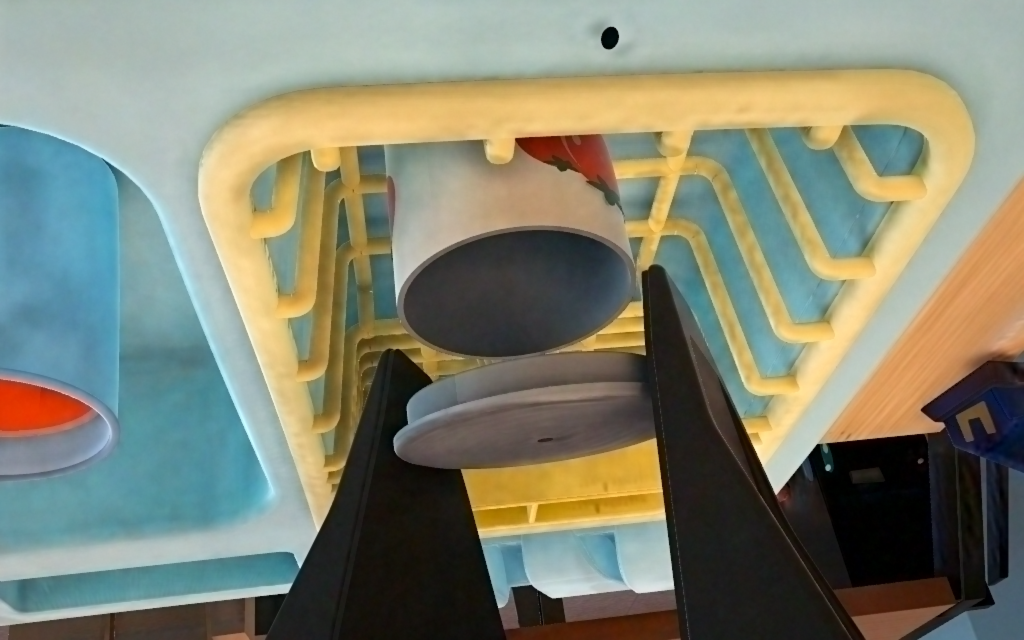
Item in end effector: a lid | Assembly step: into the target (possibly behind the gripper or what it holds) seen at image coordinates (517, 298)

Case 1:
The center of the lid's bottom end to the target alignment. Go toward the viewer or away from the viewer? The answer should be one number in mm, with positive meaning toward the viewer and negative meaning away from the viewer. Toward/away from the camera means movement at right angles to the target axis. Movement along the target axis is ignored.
-13.6

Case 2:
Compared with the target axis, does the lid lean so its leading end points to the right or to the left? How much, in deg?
right, 1 degree

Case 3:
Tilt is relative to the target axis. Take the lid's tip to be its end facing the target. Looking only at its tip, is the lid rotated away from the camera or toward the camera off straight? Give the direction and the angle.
Toward the camera, 13°

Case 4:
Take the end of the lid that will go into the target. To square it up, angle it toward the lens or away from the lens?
Away from the lens

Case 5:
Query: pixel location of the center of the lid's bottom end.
(538, 392)

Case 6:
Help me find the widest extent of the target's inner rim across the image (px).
229 px

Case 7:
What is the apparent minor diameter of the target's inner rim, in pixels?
126 px

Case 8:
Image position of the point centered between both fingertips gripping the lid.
(536, 327)

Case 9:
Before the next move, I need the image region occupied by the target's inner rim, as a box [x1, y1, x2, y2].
[403, 227, 630, 356]

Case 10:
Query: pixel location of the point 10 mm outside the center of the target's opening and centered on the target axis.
(525, 345)

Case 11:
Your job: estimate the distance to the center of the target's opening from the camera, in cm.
17.1 cm

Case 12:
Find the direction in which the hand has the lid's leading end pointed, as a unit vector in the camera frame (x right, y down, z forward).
[-0.13, -0.94, 0.33]

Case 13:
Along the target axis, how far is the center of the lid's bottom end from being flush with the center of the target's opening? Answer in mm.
26.8 mm

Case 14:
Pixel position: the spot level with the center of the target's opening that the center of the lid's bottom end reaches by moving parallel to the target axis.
(515, 255)
